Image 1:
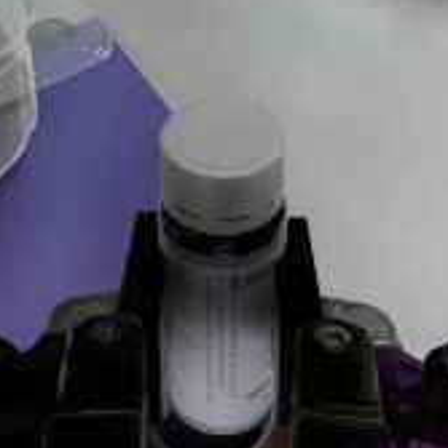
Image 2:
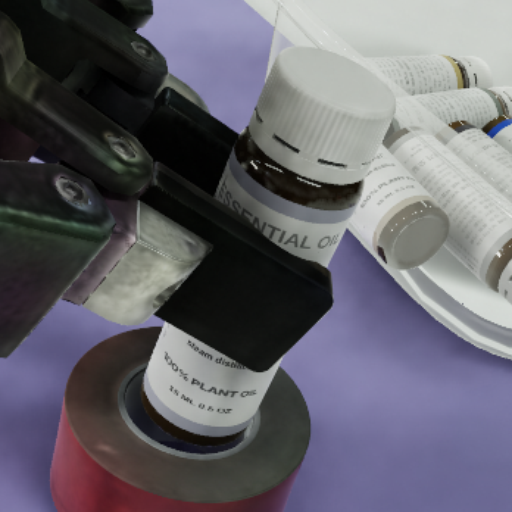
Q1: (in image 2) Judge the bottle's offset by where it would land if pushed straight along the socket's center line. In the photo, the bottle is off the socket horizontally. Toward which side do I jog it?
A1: The left side
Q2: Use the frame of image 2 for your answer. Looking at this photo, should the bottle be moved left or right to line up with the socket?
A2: It should be moved left.
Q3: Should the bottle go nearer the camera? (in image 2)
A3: No
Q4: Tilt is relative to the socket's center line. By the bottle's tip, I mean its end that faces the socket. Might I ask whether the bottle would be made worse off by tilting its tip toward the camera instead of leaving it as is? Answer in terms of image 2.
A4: Yes
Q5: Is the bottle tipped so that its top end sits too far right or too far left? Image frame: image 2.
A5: right
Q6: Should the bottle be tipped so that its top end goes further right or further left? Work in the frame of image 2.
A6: left
